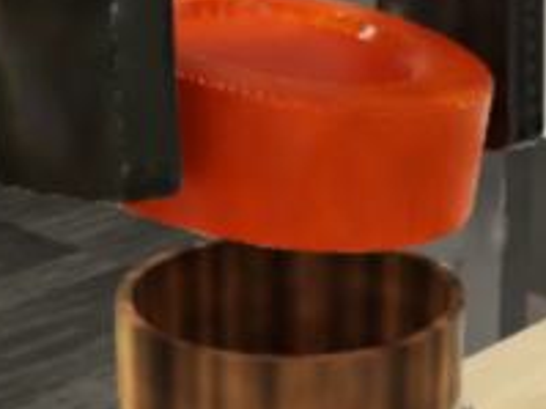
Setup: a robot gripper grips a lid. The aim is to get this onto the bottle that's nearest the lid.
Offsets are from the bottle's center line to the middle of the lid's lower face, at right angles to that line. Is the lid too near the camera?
No
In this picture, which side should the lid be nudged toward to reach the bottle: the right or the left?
It should be nudged toward the right.
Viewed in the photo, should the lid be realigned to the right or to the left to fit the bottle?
Right
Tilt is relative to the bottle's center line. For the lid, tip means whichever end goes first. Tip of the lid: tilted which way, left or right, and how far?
9° to the left
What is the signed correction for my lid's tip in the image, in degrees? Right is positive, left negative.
9°
